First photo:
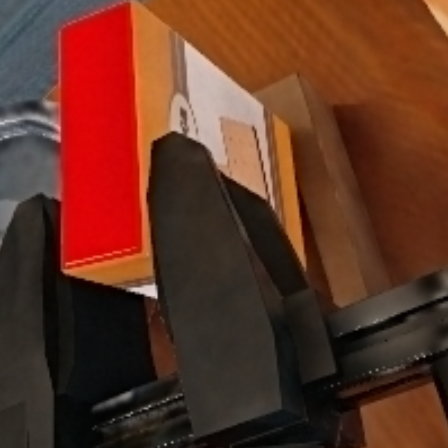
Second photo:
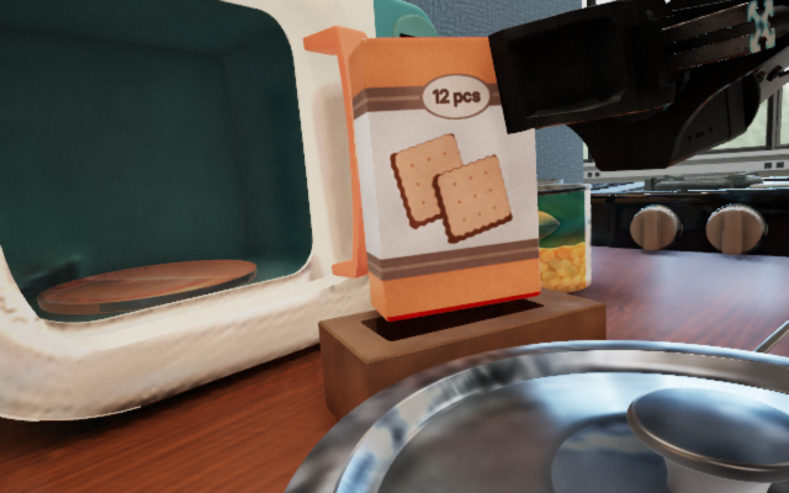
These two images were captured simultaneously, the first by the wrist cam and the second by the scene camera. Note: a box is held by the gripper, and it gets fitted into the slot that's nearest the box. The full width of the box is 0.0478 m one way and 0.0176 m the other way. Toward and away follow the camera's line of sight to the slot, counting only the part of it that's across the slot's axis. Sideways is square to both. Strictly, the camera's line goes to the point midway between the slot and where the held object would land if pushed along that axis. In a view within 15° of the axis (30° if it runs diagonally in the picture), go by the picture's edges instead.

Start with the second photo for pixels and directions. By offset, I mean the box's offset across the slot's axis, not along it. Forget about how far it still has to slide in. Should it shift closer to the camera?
Yes

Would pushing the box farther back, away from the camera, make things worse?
Yes

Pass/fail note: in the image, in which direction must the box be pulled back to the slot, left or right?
Left

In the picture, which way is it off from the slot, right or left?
right
